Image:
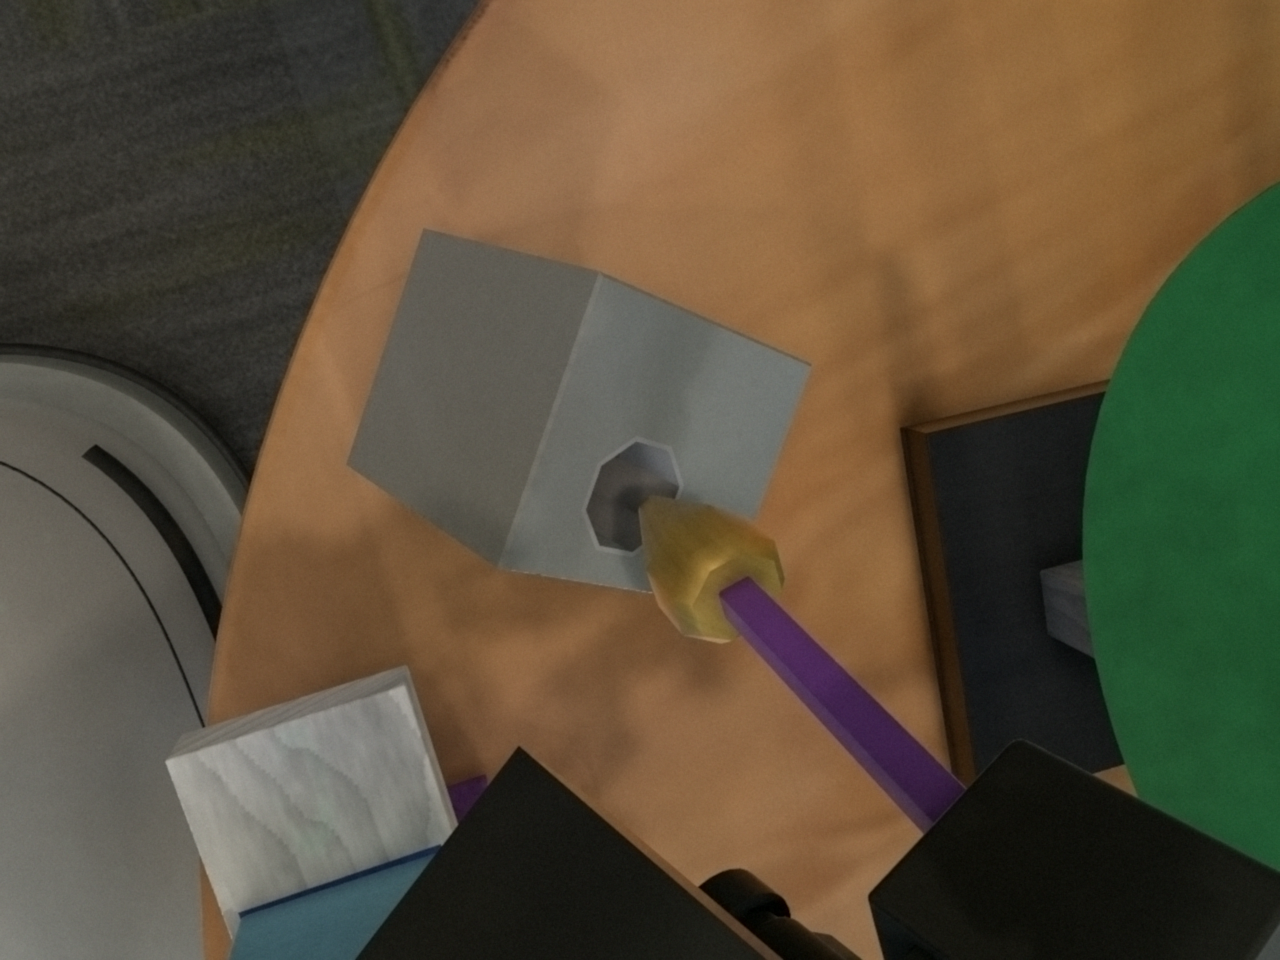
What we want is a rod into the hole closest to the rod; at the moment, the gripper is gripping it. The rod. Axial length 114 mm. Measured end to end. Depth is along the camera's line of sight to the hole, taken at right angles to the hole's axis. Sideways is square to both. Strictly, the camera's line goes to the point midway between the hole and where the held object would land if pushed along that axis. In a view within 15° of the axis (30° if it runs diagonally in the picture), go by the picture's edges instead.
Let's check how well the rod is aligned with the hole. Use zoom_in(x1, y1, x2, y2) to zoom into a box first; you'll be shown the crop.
zoom_in(460, 300, 1020, 860)
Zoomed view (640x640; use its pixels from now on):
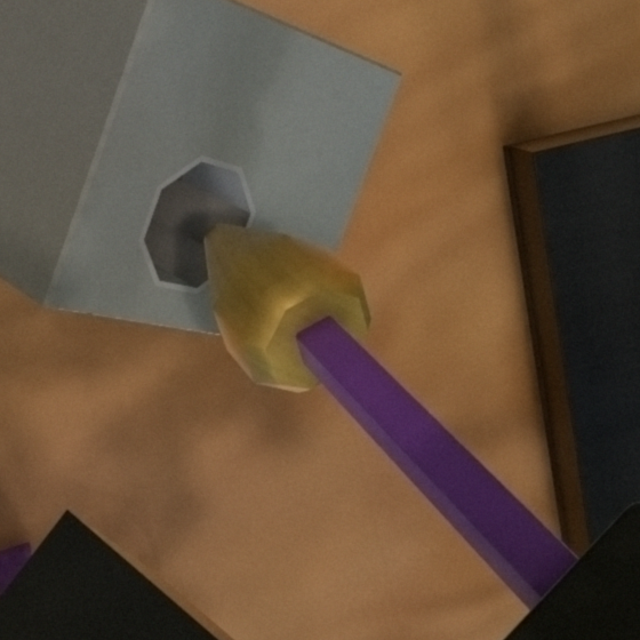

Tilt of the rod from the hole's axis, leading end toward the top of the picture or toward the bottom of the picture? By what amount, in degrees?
12 degrees up

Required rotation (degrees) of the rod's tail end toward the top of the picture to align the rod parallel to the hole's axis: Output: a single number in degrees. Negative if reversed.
12

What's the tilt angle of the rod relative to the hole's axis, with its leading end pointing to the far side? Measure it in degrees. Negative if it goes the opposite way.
9

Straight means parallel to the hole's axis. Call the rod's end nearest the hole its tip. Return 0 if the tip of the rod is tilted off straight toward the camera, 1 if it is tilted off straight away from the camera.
1

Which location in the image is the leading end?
[217, 236]

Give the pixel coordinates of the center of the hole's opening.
[199, 226]

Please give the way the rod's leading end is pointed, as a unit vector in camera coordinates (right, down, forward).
[-0.41, -0.41, 0.81]

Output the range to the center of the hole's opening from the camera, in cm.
12.9 cm

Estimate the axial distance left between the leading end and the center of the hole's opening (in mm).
3

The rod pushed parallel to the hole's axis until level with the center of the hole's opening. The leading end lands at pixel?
[201, 228]
